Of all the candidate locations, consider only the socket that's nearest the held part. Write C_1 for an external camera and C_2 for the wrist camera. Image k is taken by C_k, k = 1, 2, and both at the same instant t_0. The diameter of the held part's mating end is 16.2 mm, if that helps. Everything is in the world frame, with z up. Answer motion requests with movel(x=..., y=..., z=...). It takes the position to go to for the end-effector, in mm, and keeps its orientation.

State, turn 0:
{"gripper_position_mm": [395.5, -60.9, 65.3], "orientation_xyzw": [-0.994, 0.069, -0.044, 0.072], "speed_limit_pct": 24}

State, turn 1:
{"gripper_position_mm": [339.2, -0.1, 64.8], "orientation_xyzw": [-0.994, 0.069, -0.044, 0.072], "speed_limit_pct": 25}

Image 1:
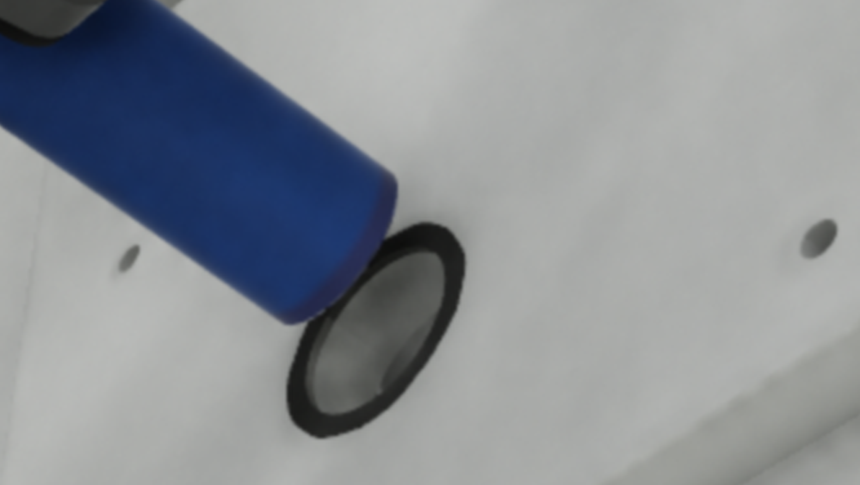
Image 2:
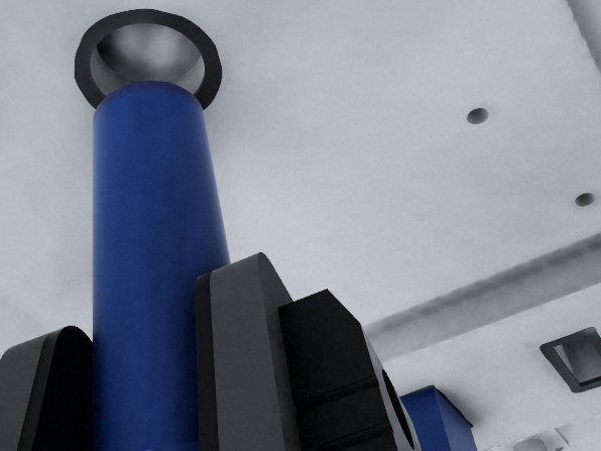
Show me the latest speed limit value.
25%
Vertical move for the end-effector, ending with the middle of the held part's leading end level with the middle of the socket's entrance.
movel(x=339.2, y=-0.1, z=58.4)
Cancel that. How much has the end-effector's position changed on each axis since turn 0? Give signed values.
[-56.3, 60.8, -0.5]
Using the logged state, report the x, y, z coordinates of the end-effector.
[339.2, -0.1, 64.8]
